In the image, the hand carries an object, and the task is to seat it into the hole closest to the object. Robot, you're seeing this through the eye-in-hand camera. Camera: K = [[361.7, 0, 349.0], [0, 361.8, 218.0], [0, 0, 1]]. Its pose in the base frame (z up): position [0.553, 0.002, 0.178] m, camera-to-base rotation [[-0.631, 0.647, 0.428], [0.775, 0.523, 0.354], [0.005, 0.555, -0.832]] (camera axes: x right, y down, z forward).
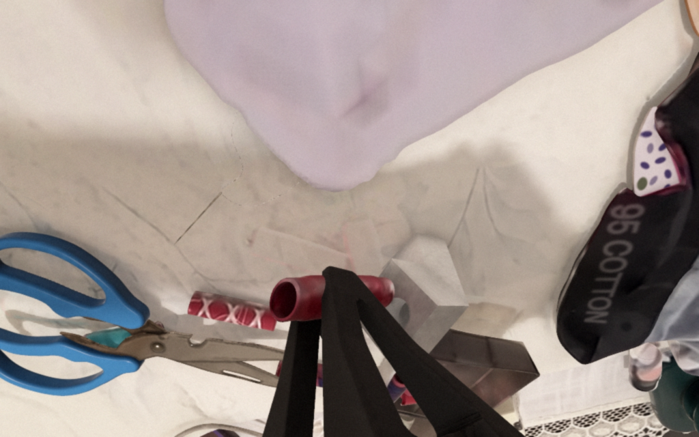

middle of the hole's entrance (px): [393, 315]
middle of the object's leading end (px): [381, 293]
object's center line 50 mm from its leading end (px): [299, 298]
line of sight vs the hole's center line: 32 degrees
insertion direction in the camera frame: [0.62, 0.19, 0.76]
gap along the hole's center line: 7.0 mm
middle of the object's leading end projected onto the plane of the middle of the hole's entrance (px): [389, 293]
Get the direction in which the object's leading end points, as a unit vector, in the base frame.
[0.03, 0.81, -0.58]
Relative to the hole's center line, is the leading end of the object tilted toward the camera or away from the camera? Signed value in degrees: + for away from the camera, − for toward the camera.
1
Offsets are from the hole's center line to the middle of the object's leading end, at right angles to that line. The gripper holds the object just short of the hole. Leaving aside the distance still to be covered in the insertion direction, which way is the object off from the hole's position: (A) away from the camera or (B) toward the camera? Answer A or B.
A
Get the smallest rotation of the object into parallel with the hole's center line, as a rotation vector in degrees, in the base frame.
[4, -1, -1]
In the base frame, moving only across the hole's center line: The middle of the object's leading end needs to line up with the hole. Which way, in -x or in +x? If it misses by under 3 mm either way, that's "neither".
+x
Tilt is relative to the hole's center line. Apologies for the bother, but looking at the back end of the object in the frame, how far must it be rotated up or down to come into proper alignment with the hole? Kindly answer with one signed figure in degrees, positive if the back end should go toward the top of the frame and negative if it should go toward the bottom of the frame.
+4°
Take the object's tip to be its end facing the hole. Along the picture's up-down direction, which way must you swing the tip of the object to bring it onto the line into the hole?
Downward
